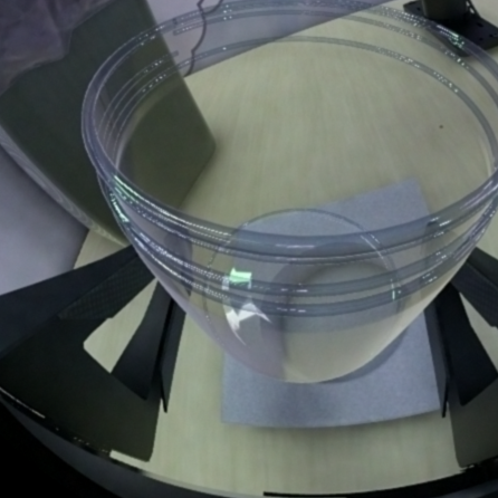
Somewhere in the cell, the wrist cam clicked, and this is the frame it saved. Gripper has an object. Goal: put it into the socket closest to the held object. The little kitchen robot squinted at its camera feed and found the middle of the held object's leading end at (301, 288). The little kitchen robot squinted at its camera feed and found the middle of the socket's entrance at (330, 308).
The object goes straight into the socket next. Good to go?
No. Swing the object's rear end 22° left, pivoting on its leading end. Move the object 1 mm left and 5 mm up in the image. Then slide it straight in.

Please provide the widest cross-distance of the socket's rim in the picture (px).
155 px

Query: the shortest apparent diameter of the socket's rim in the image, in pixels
137 px

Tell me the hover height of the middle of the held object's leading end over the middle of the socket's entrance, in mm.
43 mm

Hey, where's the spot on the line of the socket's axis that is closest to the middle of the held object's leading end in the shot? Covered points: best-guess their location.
(299, 278)

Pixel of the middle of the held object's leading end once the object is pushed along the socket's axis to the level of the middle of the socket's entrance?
(333, 316)
